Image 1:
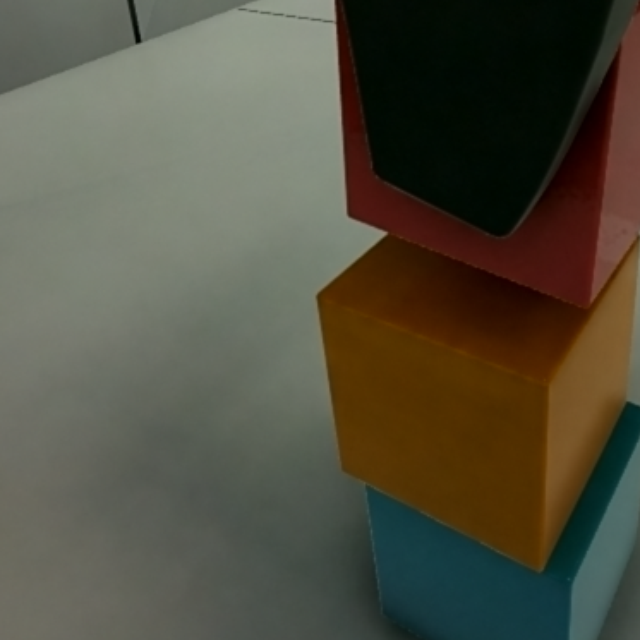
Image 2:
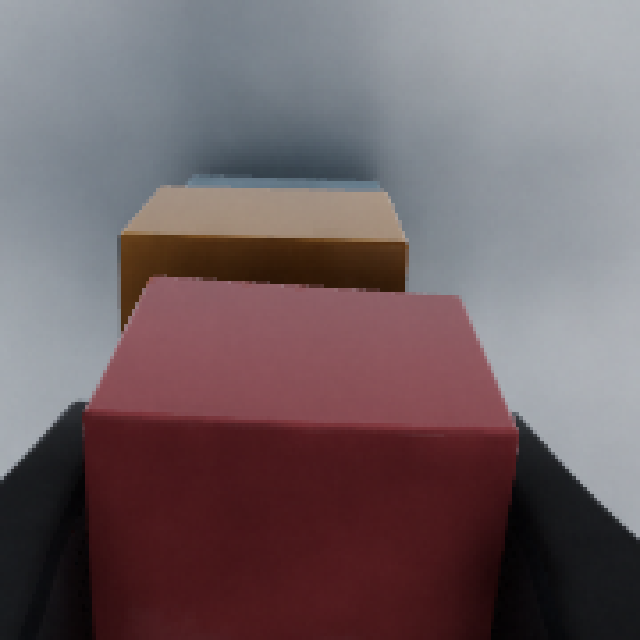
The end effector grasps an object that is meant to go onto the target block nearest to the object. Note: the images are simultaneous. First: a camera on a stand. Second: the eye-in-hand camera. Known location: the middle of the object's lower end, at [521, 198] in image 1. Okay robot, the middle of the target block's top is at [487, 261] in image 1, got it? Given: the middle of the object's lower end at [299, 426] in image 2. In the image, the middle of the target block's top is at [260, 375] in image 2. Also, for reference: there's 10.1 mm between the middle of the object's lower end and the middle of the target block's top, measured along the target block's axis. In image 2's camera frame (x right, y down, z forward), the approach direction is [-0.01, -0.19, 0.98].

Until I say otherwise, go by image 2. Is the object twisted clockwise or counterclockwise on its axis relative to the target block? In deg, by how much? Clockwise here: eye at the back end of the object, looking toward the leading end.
Clockwise, 1°
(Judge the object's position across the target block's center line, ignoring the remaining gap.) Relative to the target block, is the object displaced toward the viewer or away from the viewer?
Away from the viewer
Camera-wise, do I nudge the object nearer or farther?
nearer
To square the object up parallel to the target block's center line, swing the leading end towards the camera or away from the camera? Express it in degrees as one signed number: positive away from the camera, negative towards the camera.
3
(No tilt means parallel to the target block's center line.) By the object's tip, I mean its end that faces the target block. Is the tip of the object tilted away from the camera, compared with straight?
No
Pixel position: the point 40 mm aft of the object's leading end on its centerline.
[295, 602]
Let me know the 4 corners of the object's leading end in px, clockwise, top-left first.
[147, 274], [462, 289], [434, 557], [151, 545]
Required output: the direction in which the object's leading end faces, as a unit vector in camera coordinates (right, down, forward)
[-0.01, -0.24, 0.97]
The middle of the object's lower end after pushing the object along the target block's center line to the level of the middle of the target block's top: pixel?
[300, 399]
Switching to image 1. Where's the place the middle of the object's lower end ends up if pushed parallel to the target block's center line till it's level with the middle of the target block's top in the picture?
[520, 249]
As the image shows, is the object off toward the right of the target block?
Yes
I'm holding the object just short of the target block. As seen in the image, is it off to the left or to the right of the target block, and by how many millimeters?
To the right, 5.6 mm
